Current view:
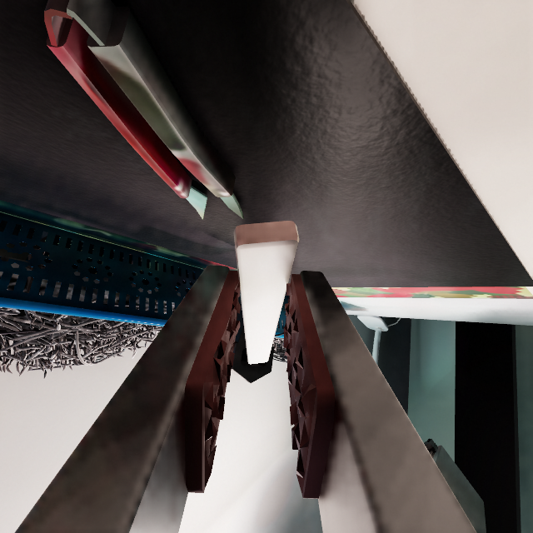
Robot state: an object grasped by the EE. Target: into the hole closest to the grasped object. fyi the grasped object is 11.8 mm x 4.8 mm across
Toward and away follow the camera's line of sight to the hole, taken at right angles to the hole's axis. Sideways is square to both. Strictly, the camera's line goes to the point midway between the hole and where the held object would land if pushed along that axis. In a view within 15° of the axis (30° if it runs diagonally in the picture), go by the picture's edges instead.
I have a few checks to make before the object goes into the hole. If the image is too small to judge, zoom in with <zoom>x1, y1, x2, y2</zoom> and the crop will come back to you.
<zoom>200, 310, 320, 430</zoom>
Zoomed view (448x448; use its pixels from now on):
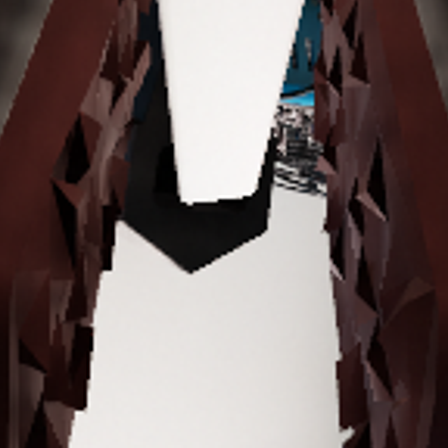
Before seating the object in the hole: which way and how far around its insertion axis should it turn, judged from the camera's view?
clockwise 11°
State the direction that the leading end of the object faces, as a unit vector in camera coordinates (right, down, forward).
[-0.04, 0.45, 0.89]
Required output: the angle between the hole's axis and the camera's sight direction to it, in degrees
25
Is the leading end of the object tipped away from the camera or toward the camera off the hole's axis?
Away
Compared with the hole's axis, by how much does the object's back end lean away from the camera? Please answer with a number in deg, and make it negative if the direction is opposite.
-28
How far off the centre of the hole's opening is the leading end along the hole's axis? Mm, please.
4.3 mm
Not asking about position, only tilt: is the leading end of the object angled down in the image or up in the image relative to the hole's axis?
Down
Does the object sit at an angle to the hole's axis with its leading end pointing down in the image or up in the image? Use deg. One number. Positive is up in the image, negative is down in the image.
-9
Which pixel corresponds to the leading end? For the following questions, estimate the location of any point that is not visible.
[216, 184]
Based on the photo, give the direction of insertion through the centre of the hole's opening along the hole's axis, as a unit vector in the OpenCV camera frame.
[-0.43, 0.14, 0.89]
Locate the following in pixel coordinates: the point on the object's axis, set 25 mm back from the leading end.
[219, 153]
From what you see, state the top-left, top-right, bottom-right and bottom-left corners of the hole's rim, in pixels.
[159, 144], [253, 153], [246, 214], [151, 206]
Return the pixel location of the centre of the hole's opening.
[203, 179]
